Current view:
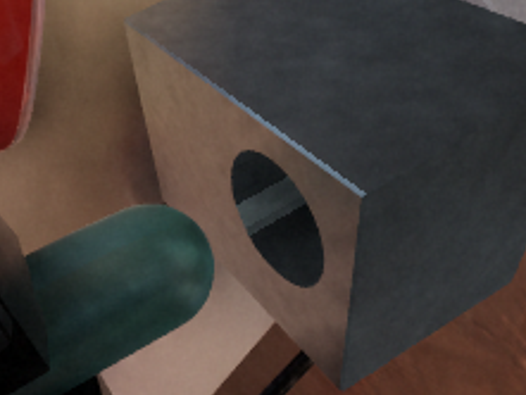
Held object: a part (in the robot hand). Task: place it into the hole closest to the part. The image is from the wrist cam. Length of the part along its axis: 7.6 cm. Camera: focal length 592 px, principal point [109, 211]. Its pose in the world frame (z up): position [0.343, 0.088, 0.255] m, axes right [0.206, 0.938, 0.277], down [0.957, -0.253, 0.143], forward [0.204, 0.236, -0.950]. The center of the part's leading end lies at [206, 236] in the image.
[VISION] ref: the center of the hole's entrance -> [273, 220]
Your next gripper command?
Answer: Swing the part's back end 13° towards the camera, pivoting on its leading end. Move the part 3.3 mm down in the image and 1.9 mm towards the camera. Then push it straight in.
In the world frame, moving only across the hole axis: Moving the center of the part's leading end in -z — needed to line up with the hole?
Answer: no
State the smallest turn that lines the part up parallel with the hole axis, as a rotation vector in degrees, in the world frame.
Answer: [-12, -3, -4]
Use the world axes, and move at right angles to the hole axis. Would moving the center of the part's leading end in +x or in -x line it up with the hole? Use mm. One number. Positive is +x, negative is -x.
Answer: +2.3
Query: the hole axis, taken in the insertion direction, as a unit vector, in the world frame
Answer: [-0.23, 0.97, 0.00]
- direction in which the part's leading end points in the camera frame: [0.88, -0.48, -0.03]
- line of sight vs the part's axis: 85°
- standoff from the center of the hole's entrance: 11.7 mm
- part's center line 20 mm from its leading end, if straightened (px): [109, 291]
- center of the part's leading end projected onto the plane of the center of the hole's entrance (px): [260, 206]
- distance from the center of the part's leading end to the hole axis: 3.8 mm
